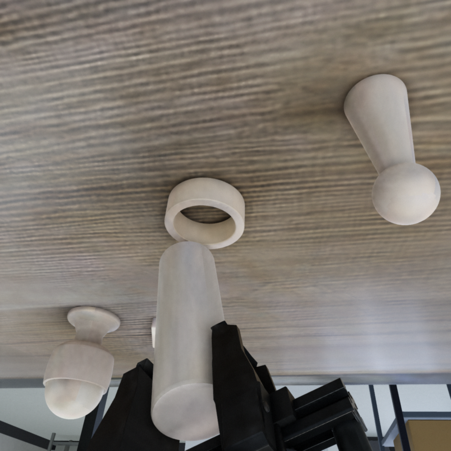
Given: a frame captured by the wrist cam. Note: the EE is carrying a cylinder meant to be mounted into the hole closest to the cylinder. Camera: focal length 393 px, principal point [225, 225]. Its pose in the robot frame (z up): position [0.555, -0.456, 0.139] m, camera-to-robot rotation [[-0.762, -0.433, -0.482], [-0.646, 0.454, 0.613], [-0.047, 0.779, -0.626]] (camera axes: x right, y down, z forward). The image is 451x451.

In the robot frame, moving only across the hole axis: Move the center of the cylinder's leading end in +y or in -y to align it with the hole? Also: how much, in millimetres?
-y, 20.5 mm
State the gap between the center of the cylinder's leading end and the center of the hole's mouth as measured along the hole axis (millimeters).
10.9 mm
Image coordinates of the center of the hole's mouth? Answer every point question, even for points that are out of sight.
[204, 226]
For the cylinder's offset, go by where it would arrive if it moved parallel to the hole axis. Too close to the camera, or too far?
Too far.
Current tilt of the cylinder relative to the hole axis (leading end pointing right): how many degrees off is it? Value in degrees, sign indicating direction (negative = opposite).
-6
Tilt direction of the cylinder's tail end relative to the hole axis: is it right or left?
right
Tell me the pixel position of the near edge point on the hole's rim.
[207, 206]
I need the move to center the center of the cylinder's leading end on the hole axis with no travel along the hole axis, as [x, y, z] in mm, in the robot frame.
[5.5, -20.5, 0.0]
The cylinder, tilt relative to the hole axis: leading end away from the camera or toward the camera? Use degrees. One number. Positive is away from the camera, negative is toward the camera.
25
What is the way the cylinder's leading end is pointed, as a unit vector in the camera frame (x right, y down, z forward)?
[-0.12, -0.46, 0.88]
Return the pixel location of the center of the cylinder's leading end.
[187, 264]
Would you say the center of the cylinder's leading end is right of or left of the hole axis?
left
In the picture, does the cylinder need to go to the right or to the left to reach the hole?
It needs to go to the right.
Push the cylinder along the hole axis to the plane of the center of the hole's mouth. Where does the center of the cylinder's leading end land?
[189, 248]
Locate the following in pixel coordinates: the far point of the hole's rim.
[201, 244]
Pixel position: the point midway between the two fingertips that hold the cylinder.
[195, 366]
